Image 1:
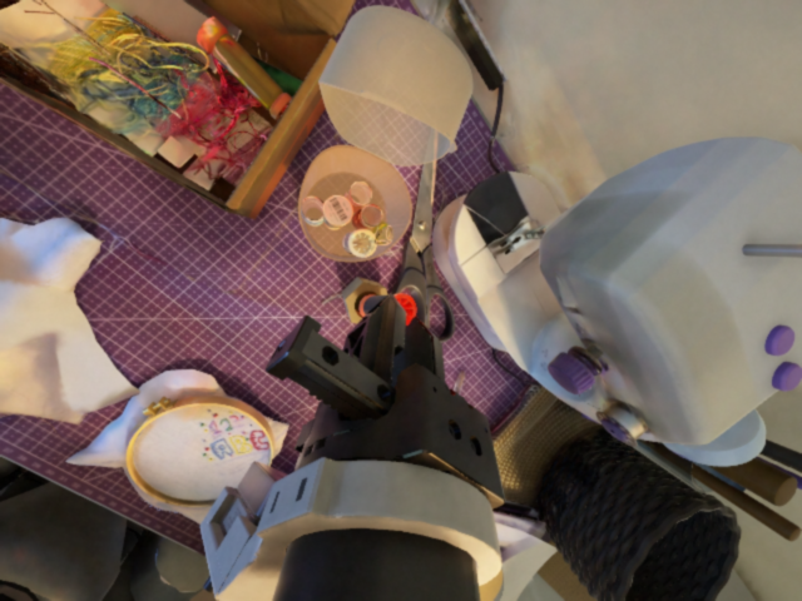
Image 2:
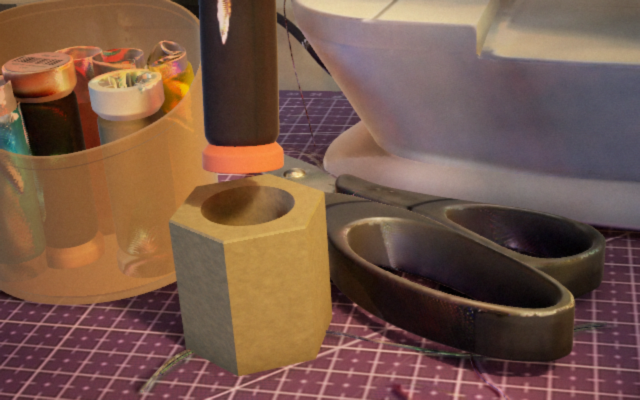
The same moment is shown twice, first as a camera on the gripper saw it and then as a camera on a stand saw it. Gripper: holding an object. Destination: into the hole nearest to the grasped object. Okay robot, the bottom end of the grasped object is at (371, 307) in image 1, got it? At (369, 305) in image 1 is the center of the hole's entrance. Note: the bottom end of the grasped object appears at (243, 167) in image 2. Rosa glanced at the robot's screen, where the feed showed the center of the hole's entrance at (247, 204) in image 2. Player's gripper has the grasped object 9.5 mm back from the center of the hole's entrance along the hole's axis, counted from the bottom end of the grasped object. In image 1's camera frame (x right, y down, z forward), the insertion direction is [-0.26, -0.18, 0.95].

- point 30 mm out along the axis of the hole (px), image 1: (376, 314)
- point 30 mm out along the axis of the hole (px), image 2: (235, 83)
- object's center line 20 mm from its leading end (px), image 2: (240, 80)
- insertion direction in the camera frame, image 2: [0.06, 0.91, 0.42]
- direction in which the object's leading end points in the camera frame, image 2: [0.02, 0.98, 0.19]
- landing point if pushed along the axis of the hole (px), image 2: (246, 204)
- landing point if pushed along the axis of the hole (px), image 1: (369, 304)
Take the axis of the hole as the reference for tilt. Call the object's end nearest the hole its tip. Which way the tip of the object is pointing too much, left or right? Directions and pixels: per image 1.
It points too much to the left.
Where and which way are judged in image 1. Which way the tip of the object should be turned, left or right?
It should be turned to the right.
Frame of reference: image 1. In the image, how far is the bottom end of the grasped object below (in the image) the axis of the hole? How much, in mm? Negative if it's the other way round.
-0.4
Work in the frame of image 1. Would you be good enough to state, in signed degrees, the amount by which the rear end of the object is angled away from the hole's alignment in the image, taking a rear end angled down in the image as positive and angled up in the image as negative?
-10°
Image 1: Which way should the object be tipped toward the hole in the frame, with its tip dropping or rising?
rising
